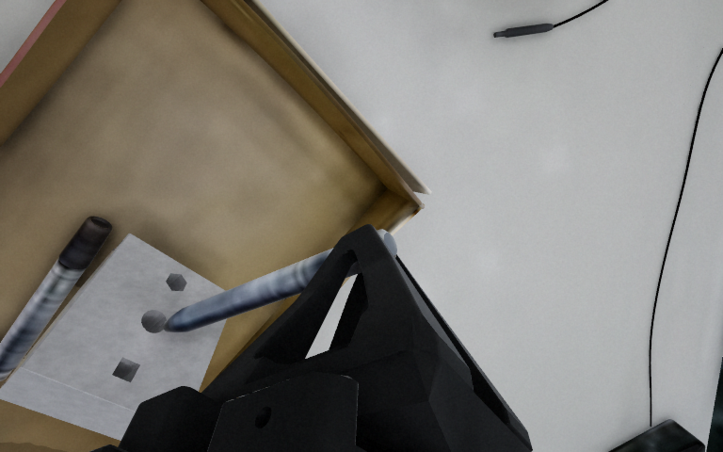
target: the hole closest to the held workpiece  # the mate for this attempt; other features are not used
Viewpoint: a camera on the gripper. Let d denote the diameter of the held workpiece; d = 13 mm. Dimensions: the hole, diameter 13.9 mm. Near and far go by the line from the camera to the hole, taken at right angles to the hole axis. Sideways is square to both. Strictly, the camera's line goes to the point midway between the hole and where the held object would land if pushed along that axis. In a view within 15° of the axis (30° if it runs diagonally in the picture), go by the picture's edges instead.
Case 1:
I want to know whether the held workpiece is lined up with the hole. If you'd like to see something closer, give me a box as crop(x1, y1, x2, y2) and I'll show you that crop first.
crop(110, 260, 230, 380)
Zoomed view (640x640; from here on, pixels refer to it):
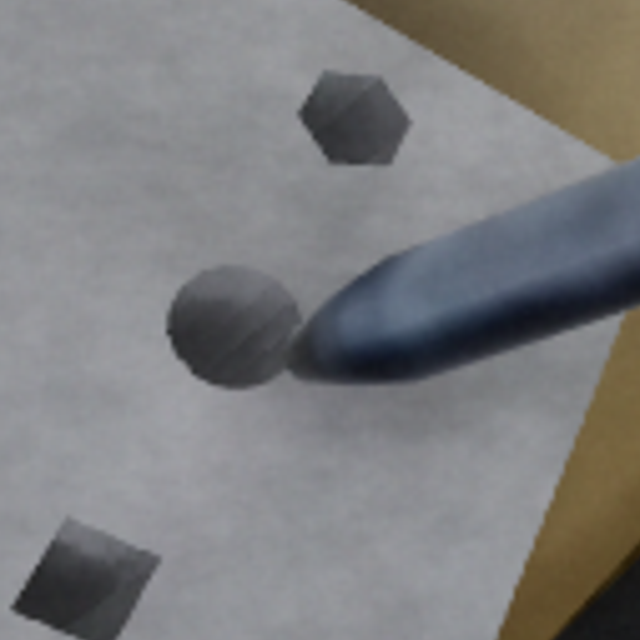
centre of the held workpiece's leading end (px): (313, 352)
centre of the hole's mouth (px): (236, 326)
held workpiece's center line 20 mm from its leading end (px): (425, 311)
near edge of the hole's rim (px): (183, 367)
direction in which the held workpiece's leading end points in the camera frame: [-0.81, 0.34, 0.48]
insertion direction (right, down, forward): [-0.73, 0.51, 0.47]
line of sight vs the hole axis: 31.6 degrees
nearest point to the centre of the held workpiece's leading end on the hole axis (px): (276, 293)
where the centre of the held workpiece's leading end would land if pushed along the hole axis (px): (273, 384)

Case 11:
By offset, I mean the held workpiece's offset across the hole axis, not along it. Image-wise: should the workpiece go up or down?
Up

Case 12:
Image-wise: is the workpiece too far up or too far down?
Too far down
